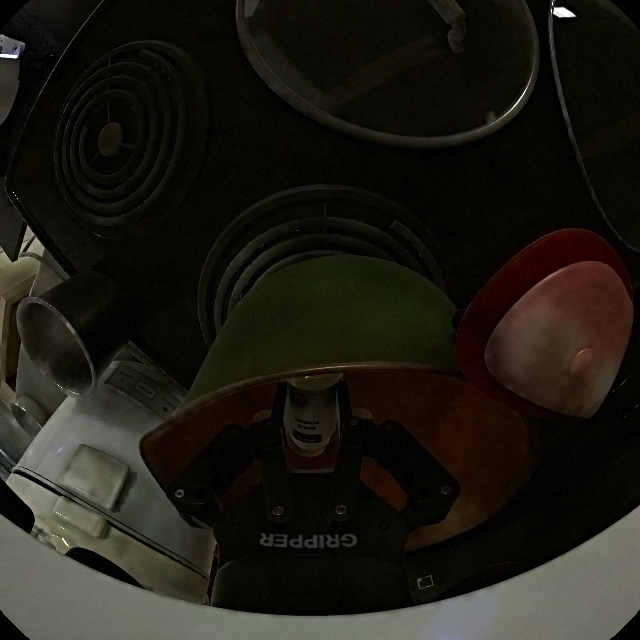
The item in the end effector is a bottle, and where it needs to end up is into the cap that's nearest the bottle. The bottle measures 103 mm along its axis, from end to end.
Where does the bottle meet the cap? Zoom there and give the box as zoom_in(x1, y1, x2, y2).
zoom_in(240, 320, 390, 470)
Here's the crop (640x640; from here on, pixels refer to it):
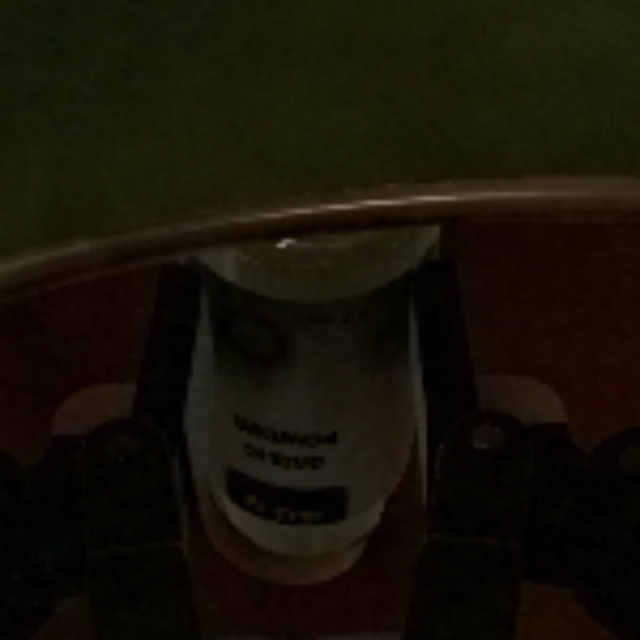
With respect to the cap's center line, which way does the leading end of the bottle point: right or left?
right
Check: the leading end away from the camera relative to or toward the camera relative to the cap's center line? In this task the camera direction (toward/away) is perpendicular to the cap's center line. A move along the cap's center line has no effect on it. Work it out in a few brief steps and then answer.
Leading end at (303, 483), cap at (295, 482)
Gap along the axis ≈ 6.6 mm
Pushed straight in, it lands at (298, 501)
Its miss has a component of 17.5 px toward the camera
Scale that way ≈ 3.42 px/mm
Offset = 17.5 / 3.42 = 5.1 mm
Answer: toward
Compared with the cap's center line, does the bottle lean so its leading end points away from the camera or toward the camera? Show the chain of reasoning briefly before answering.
Leading end at (303, 483)
50 mm back along its center line: (306, 350)
If it were straight, that would be at (354, 322)
The difference has a component of 35.0 px toward the camera
At about 3.63 px/mm, that's 35.0 / 3.63 = 9.6 mm
Its tail end leans asin(9.6 / 50) = 11° that way, so its leading end points away from the camera
Answer: away
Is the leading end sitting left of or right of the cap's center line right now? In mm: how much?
right, 1.8 mm
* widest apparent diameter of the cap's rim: 176 px
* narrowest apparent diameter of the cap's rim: 131 px
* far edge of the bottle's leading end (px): (322, 416)
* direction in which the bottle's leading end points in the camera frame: [-0.03, 0.78, 0.62]
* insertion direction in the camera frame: [-0.21, 0.85, 0.48]
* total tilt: 14°
